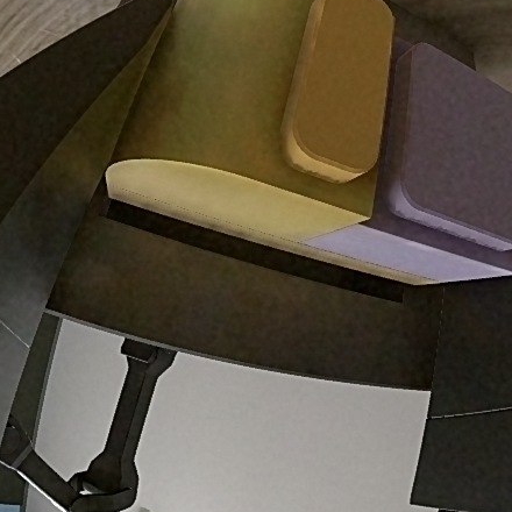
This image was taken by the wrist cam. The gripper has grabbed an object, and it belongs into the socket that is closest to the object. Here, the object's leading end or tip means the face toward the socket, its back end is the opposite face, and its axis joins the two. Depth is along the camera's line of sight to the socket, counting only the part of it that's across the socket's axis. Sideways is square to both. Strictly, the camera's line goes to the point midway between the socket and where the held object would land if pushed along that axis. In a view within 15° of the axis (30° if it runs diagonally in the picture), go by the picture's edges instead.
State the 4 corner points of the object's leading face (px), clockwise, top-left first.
[165, 48], [429, 152], [414, 285], [109, 197]
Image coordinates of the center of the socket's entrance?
[283, 189]
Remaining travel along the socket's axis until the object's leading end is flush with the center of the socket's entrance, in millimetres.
3.7 mm
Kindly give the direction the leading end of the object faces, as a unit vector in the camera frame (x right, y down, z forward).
[-0.36, 0.24, 0.90]
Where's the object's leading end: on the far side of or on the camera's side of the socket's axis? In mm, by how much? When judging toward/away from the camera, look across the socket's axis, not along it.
Far side, 2.4 mm
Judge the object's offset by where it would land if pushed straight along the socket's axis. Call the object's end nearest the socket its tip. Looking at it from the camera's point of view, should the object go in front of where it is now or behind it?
front
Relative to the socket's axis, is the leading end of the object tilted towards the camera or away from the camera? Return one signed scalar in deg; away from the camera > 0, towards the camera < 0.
5
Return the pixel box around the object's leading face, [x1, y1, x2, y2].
[109, 48, 429, 285]
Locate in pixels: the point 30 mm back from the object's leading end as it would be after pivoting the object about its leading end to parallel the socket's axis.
[386, 101]
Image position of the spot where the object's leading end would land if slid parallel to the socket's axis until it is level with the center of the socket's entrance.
[287, 176]
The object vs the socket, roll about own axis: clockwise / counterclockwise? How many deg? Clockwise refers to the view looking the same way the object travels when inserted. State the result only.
0°
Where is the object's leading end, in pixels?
[295, 170]
